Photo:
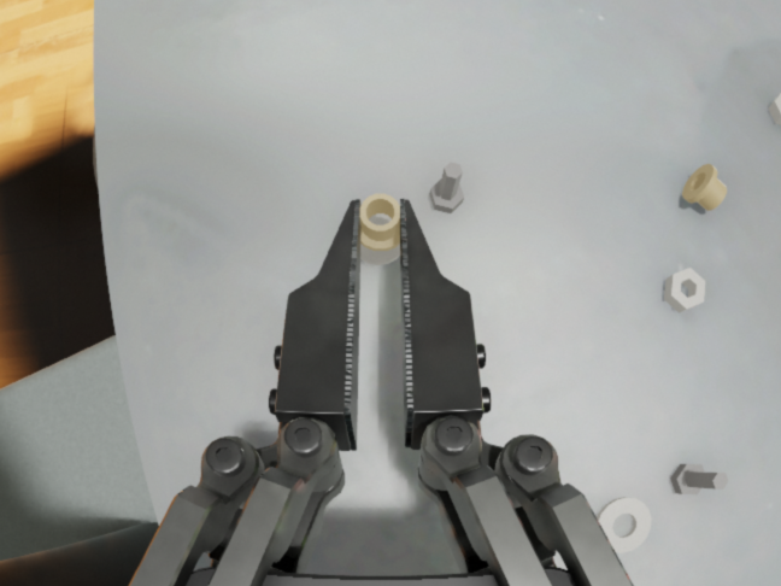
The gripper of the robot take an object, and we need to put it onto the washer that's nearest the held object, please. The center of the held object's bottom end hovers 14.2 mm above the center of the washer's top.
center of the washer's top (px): [378, 235]
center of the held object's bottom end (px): [380, 225]
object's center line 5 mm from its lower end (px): [380, 218]
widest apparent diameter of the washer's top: 57 px
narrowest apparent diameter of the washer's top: 53 px
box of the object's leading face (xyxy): [353, 201, 407, 251]
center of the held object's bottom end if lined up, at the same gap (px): [378, 217]
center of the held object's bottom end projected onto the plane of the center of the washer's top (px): [380, 243]
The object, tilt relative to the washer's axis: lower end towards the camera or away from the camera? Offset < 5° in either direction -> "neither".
neither
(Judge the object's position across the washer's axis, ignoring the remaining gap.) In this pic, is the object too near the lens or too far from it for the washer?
Too near
